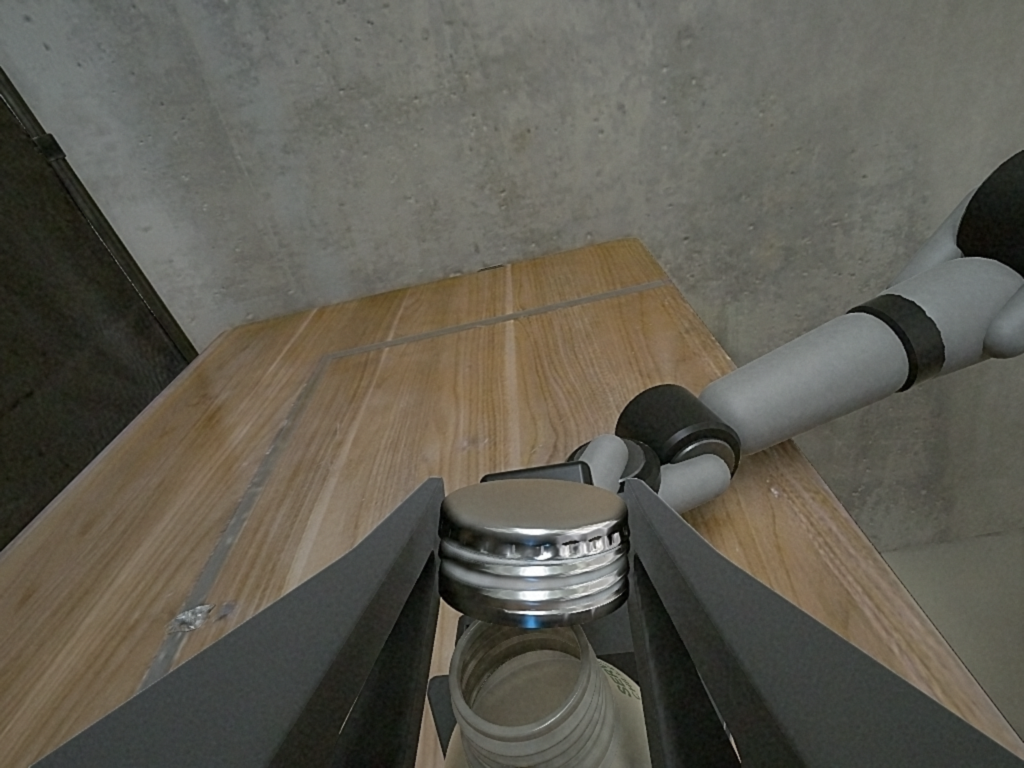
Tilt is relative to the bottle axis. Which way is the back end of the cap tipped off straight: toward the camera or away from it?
The back end is tipped away from the camera.
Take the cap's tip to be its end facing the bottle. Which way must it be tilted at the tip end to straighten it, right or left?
right
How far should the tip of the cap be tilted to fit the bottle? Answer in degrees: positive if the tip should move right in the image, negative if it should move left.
+18°
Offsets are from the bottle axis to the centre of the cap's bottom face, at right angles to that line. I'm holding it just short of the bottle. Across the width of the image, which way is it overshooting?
To the right.
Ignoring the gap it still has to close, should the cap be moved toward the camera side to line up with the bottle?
No
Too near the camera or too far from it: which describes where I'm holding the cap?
Too near the camera.
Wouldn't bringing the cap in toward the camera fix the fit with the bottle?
No
